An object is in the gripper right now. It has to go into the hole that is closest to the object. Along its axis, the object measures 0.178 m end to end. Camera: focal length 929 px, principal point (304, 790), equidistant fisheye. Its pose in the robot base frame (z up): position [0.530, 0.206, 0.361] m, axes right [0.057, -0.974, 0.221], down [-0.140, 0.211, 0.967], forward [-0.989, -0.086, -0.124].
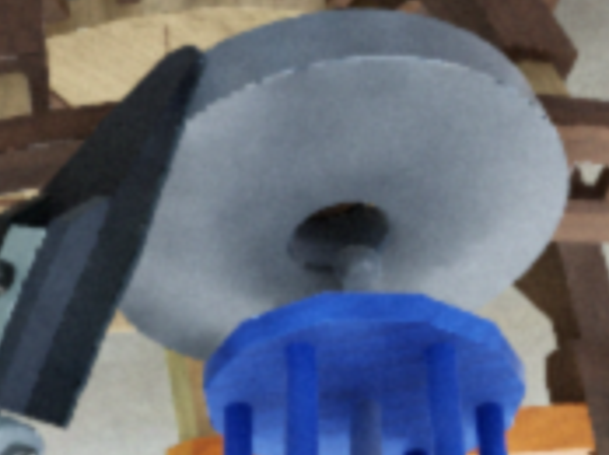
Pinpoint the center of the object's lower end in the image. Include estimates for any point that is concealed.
(356, 249)

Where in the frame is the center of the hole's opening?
(342, 238)

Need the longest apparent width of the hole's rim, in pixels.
103 px

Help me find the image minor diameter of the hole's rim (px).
62 px

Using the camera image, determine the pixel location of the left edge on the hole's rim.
(293, 254)

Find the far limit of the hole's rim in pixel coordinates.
(352, 267)

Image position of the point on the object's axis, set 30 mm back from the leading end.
(364, 396)

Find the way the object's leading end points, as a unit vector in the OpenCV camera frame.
[-0.01, -1.00, 0.09]

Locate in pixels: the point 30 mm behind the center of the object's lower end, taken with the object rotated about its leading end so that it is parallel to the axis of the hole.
(404, 390)

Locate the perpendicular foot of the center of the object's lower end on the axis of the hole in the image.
(343, 242)

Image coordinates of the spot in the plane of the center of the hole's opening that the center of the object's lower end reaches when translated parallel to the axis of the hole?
(355, 245)

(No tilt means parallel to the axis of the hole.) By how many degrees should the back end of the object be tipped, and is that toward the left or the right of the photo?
12°, toward the right.

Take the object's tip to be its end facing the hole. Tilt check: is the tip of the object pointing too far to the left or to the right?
right

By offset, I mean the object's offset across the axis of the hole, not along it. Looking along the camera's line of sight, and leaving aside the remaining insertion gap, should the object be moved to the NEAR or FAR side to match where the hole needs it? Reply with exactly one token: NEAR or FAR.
NEAR

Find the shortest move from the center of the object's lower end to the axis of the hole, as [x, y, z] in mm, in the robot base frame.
[2.2, 2.5, 0.0]

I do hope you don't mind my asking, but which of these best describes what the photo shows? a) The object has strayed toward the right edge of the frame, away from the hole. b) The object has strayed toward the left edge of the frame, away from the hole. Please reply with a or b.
a

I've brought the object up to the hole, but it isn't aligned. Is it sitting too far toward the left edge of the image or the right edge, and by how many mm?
The right edge, 1.7 mm
